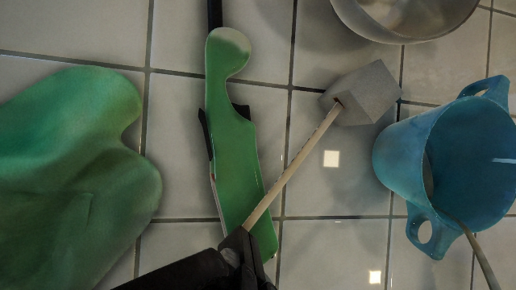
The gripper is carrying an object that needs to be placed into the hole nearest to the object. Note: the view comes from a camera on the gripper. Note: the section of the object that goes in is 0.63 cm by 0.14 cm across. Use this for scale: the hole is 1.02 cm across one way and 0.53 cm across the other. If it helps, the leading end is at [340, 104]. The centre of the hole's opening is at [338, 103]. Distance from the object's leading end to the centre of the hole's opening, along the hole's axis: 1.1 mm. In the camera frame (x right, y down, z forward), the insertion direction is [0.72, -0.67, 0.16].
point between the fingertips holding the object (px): [236, 240]
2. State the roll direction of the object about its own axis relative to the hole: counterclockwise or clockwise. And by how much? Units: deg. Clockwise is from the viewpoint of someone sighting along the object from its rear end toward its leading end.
Unclear from this view: probably between 23 deg clockwise and 32 deg counterclockwise. A closer look or another angle would help.
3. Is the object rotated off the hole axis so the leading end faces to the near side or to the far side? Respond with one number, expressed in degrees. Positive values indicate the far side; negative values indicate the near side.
2
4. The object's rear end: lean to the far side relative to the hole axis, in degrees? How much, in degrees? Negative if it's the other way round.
-2
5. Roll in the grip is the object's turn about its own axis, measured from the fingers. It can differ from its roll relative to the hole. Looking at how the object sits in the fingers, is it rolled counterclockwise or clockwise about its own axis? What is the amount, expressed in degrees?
Hard to tell from this view: probably between 4 deg clockwise and 50 deg counterclockwise. I'd look again from closer, or from another side.
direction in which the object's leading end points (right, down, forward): [0.62, -0.75, 0.21]
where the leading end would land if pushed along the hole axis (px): [341, 103]
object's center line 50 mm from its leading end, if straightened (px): [295, 148]
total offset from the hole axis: 2.3 mm
